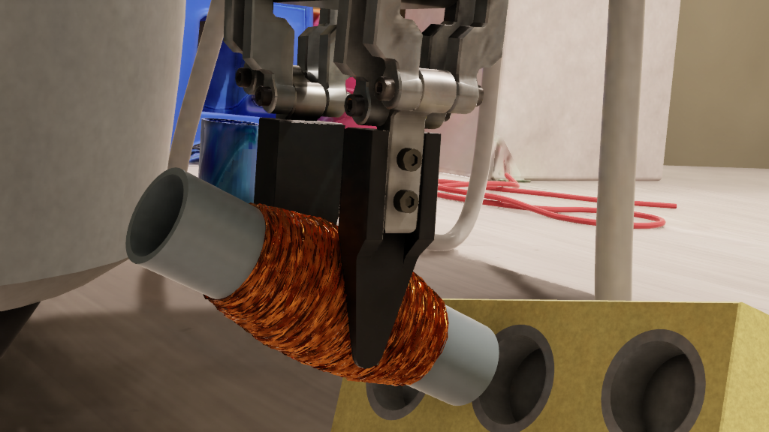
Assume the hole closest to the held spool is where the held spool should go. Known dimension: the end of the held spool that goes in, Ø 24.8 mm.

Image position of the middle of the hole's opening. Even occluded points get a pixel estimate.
(511, 379)
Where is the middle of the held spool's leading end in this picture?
(466, 364)
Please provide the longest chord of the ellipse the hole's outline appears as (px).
92 px
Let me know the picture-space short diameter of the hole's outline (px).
65 px
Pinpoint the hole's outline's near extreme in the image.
(542, 389)
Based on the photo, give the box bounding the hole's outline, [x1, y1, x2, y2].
[478, 334, 545, 424]
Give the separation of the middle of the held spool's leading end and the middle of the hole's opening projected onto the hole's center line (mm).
18.2 mm
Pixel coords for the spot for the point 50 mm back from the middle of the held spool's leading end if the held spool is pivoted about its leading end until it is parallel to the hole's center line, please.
(332, 319)
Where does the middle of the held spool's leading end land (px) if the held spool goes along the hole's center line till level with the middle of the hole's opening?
(509, 378)
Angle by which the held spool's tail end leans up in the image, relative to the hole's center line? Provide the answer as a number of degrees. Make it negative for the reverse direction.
+5
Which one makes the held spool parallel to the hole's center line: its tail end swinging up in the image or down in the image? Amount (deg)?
Down, 5°
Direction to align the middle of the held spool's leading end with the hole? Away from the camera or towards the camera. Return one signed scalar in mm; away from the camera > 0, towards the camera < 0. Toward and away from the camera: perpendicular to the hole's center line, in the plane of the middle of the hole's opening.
-0.6
